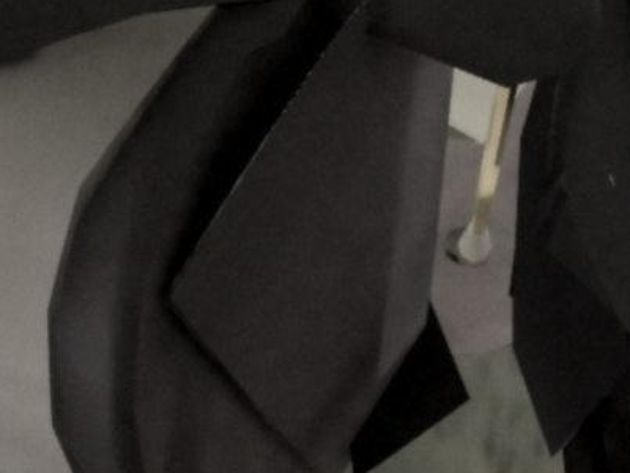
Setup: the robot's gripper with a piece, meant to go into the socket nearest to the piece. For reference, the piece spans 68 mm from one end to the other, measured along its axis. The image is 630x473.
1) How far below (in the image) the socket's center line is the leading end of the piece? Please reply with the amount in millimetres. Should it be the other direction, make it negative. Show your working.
Leading end at [472, 257], socket at [462, 245]
Gap along the axis ≈ 18.8 mm
Pushed straight in, it lands at [455, 271]
Its miss has a component of 26.5 px down in the image
Scale that way ≈ 5.56 px/mm
Offset = 26.5 / 5.56 = 4.8 mm
=> 4.8
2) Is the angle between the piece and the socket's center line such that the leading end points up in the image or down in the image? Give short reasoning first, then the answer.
Leading end at [472, 257]
30 mm back along its center line: [489, 175]
If it were straight, that would be at [512, 220]
The difference has a component of 45.3 px up in the image
At about 8.51 px/mm, that's 45.3 / 8.51 = 5.3 mm
Its back end leans asin(5.3 / 30) = 10° that way, so its leading end points down in the image
=> Down
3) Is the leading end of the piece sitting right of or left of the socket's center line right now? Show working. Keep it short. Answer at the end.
Leading end at [472, 257], socket at [462, 245]
Gap along the axis ≈ 18.8 mm
Pushed straight in, it lands at [455, 271]
Its miss has a component of 6.7 px left
Scale that way ≈ 5.6 px/mm
Offset = 6.7 / 5.6 = 1.2 mm
=> Left
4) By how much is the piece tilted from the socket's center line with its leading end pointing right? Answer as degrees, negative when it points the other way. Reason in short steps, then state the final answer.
Leading end at [472, 257]
30 mm back along its center line: [489, 175]
If it were straight, that would be at [512, 220]
The difference has a component of 22.0 px left
At about 8.59 px/mm, that's 22.0 / 8.59 = 2.6 mm
Its back end leans asin(2.6 / 30) = 5° that way, so its leading end points right
=> 5
